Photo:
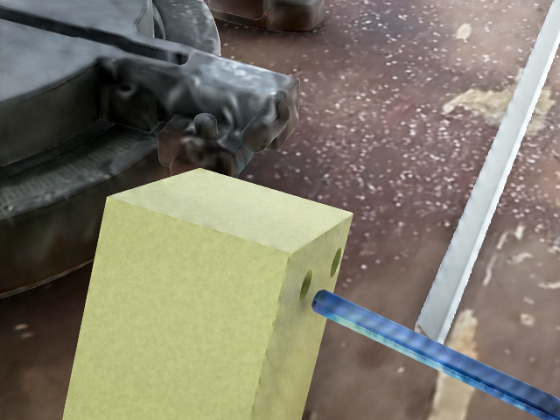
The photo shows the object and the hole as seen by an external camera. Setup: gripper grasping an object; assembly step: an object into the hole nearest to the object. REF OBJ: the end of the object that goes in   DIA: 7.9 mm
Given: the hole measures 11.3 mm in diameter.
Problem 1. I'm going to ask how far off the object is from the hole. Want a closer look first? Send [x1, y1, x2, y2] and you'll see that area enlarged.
[290, 220, 440, 370]
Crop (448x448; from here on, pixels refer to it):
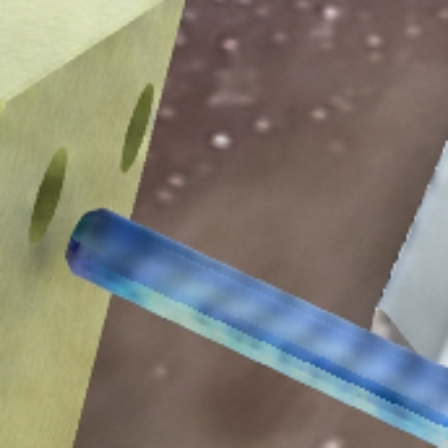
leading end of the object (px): (77, 235)
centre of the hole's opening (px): (48, 197)
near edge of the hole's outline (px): (37, 193)
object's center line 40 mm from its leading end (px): (417, 395)
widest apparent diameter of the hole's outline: 106 px
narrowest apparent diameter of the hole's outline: 22 px
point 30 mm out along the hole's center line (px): (317, 281)
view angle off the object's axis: 78°
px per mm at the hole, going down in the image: 9.4
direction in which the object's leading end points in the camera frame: [-0.88, -0.39, 0.27]
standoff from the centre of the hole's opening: 3.2 mm
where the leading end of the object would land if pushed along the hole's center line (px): (49, 226)
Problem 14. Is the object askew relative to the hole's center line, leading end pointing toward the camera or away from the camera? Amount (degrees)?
away, 1°
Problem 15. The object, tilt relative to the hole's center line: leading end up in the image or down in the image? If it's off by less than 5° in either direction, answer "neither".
up
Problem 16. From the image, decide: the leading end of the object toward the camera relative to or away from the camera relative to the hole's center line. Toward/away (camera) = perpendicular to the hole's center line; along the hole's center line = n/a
away
